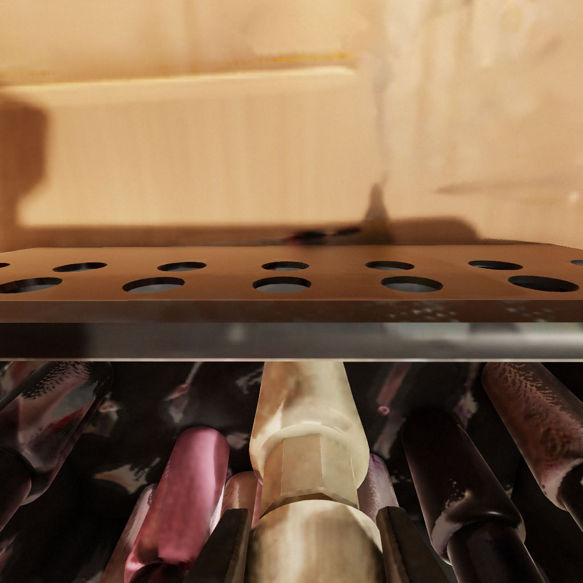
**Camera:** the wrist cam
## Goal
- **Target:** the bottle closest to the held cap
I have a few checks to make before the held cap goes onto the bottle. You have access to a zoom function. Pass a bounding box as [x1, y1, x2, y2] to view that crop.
[190, 363, 410, 583]
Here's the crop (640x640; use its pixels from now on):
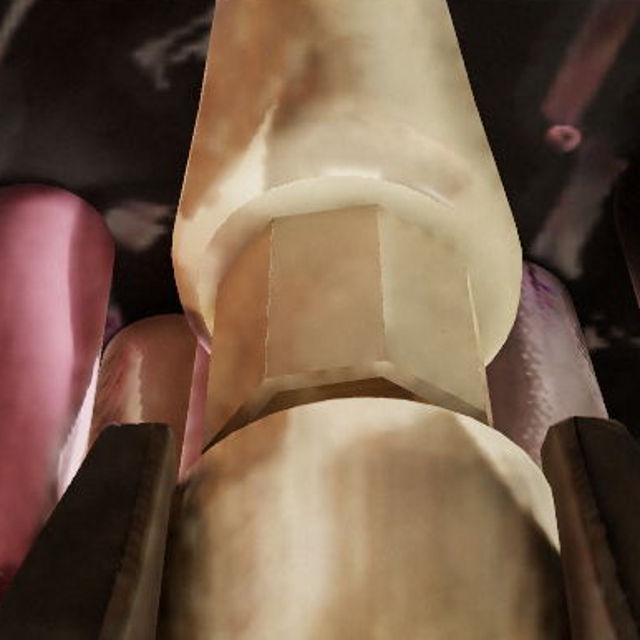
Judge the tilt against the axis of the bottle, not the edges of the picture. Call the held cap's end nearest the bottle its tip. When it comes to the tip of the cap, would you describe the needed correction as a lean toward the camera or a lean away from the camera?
Away
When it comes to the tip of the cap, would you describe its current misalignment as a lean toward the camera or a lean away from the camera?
Toward
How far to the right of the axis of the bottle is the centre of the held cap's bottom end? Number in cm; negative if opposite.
0.03
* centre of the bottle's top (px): (354, 475)
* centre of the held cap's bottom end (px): (359, 522)
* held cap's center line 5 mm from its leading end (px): (361, 592)
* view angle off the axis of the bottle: 50°
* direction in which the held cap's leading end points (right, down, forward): [0.02, -0.42, 0.91]
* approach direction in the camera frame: [0.02, -0.38, 0.92]
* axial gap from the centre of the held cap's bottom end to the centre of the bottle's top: 0.38 cm
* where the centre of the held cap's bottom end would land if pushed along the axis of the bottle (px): (358, 476)
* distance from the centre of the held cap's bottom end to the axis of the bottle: 0.03 cm
